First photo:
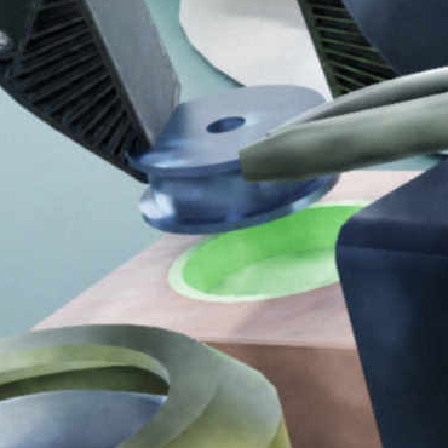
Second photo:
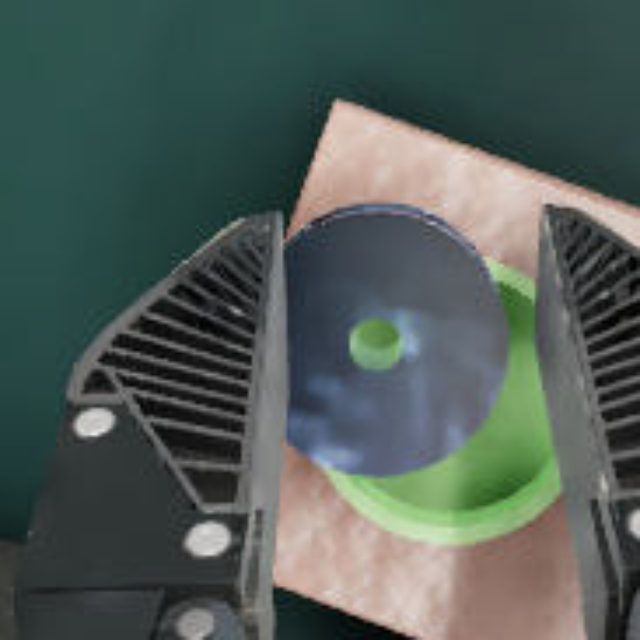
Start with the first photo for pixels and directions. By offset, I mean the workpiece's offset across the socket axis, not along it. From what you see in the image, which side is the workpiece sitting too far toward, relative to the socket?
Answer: The left

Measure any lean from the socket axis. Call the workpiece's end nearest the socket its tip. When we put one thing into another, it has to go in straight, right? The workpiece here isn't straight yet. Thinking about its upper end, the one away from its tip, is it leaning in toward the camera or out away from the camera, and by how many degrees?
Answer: In toward the camera, 2 degrees.

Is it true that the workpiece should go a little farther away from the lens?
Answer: No

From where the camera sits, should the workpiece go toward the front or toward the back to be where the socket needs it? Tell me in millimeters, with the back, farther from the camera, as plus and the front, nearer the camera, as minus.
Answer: -17 mm
